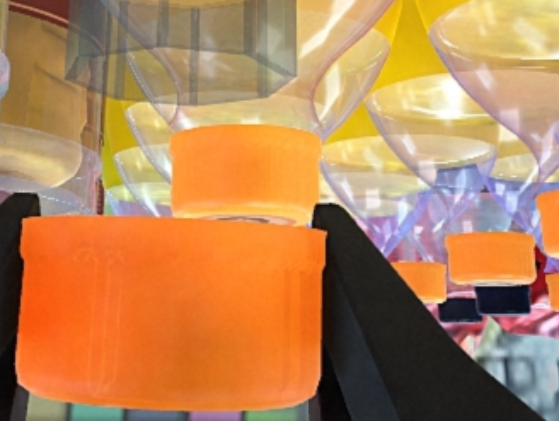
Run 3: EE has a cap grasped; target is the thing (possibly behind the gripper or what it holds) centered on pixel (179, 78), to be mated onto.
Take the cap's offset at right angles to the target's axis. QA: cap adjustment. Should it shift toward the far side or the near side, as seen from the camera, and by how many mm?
Far side, 2 mm
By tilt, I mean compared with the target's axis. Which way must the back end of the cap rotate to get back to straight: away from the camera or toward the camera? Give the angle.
Toward the camera, 4.1°
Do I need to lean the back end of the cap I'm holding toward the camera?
Yes.
